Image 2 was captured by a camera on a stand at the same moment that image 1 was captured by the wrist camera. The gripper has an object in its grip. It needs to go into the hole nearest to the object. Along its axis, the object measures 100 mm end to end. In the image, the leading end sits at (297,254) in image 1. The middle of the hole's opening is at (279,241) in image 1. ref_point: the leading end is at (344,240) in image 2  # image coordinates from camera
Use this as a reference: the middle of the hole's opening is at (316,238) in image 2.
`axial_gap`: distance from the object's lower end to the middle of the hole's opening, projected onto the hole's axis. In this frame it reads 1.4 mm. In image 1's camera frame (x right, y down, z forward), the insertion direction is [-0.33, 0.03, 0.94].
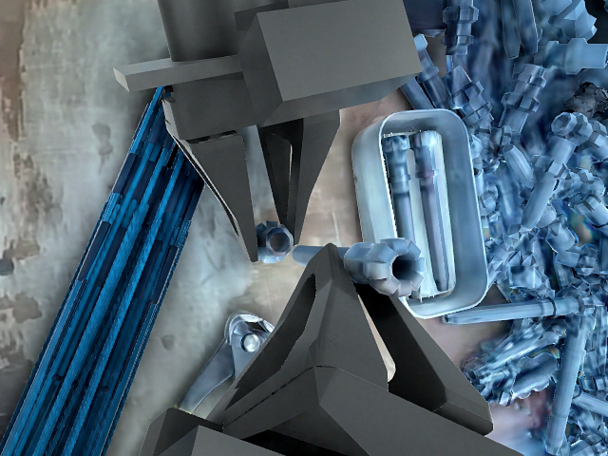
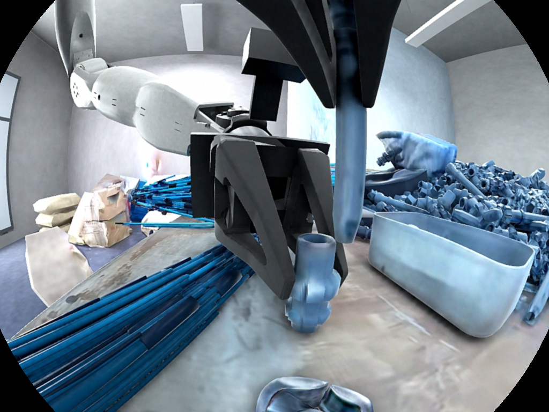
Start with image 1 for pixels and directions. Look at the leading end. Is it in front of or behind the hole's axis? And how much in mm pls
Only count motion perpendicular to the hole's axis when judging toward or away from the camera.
behind, 9 mm
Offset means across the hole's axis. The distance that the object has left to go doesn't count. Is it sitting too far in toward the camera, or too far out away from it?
Too far out away from it
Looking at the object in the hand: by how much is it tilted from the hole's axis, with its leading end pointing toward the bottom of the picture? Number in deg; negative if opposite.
-1
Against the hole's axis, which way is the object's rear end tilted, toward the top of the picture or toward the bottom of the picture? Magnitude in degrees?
down, 1°
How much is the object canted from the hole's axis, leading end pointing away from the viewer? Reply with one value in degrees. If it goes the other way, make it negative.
0
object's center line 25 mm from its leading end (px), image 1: (314,256)
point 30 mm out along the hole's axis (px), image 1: (299,241)
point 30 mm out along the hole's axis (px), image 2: (321,157)
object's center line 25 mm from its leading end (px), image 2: (350,169)
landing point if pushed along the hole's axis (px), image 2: (343,243)
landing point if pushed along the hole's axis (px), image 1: (296,254)
